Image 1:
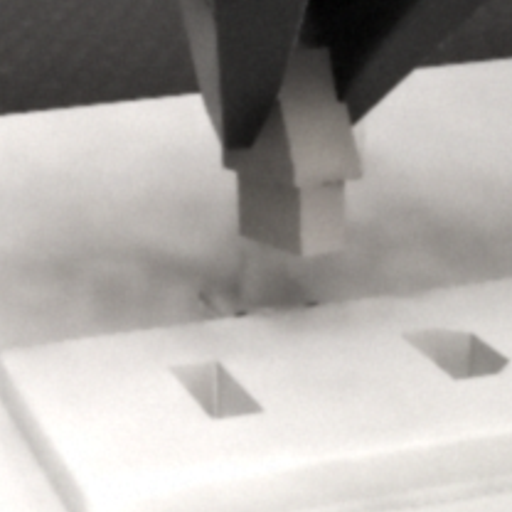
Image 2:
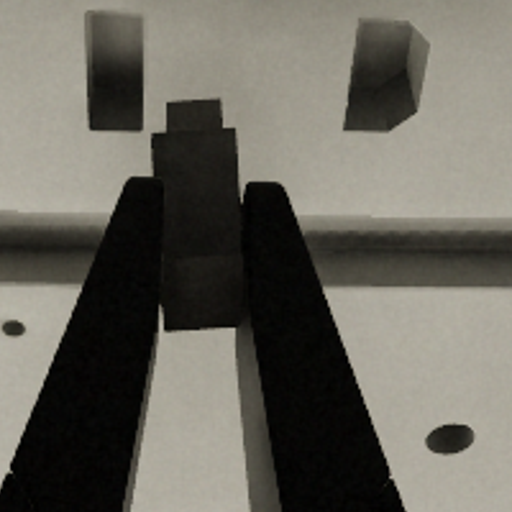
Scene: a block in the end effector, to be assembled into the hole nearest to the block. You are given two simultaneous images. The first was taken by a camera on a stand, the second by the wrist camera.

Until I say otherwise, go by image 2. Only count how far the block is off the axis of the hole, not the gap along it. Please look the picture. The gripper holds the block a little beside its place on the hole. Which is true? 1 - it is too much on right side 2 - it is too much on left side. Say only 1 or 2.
1

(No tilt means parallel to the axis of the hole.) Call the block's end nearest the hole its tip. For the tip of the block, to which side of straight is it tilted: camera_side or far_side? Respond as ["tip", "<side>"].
["tip", "far_side"]

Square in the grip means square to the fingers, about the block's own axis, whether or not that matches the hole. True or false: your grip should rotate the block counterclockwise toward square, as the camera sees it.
False

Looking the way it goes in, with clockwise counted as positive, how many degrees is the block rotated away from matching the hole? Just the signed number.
-6
